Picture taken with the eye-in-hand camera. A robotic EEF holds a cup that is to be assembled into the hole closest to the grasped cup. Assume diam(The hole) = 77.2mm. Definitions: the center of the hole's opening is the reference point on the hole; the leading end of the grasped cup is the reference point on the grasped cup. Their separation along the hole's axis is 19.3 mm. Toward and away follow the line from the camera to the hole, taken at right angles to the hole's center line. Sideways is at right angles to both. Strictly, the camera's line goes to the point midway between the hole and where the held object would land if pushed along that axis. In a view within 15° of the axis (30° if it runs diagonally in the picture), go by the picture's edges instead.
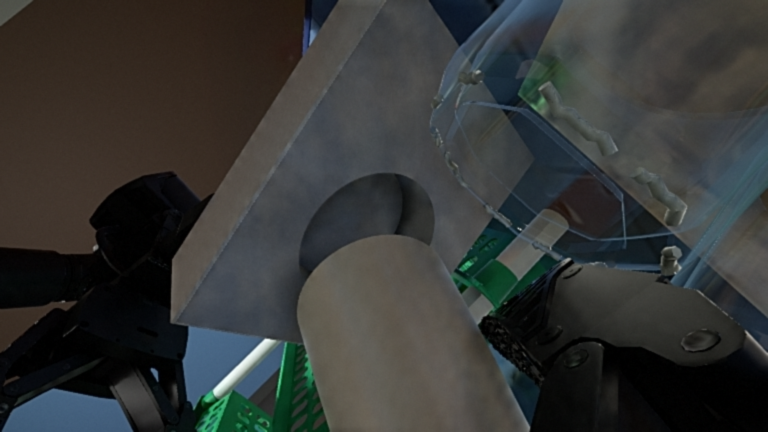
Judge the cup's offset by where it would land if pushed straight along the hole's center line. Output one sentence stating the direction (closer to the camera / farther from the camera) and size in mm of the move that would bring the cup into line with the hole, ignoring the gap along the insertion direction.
Move it 11.0 mm closer to the camera.
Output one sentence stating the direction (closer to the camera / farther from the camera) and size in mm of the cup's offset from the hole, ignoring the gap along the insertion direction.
The cup is 11.0 mm farther from the camera.
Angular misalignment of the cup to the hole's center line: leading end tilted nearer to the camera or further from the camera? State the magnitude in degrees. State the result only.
Further, 8°
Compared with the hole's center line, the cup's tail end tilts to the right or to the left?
Left
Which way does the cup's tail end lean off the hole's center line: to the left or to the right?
Left
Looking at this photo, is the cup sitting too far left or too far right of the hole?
It's sitting too far left.
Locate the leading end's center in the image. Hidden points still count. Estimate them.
[376, 301]
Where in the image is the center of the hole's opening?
[374, 245]
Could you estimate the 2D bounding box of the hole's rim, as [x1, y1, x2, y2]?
[299, 172, 434, 307]
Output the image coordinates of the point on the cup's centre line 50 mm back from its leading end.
[417, 399]
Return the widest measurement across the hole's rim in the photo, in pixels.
154 px
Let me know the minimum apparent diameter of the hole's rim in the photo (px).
114 px
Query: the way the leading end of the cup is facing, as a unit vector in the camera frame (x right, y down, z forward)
[-0.30, -0.43, 0.85]
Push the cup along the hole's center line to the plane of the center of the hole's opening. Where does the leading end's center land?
[359, 279]
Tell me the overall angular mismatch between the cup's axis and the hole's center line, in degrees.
13°
